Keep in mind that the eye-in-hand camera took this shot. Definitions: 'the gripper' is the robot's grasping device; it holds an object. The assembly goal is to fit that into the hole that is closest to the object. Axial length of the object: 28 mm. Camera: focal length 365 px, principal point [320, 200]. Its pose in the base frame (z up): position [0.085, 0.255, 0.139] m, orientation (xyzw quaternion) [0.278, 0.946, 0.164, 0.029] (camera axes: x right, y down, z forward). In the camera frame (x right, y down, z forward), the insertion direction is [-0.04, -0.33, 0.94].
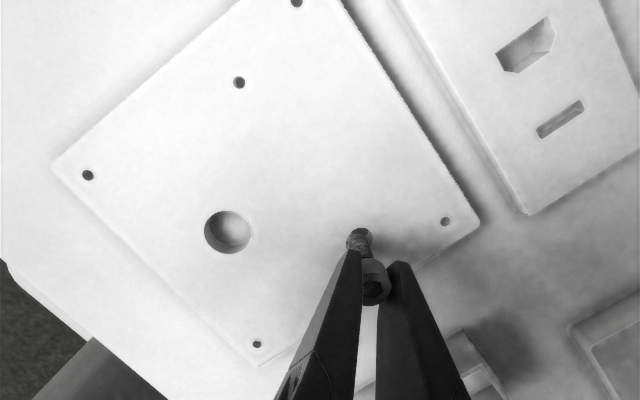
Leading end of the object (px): [356, 242]
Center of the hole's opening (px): [360, 238]
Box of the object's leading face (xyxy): [345, 232, 367, 251]
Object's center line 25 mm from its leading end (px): [369, 283]
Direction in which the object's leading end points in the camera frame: [-0.07, -0.40, 0.91]
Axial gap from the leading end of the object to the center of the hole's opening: 2 mm
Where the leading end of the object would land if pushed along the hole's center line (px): [355, 240]
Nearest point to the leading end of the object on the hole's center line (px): [361, 240]
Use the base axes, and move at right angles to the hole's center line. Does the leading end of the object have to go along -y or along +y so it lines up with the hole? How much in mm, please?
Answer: +y, 1 mm
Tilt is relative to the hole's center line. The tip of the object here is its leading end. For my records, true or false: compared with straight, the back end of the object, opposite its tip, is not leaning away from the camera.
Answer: False
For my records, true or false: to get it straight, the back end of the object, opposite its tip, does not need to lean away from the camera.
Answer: True
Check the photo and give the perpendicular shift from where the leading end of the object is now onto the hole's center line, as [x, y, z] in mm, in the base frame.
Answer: [-1.9, 0.6, 0.0]
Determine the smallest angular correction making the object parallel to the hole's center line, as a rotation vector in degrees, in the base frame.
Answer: [5, -1, 0]
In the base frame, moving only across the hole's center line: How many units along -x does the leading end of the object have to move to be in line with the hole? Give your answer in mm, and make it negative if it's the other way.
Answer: 2
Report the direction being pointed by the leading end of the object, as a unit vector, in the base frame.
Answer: [-0.02, -0.09, -1.00]
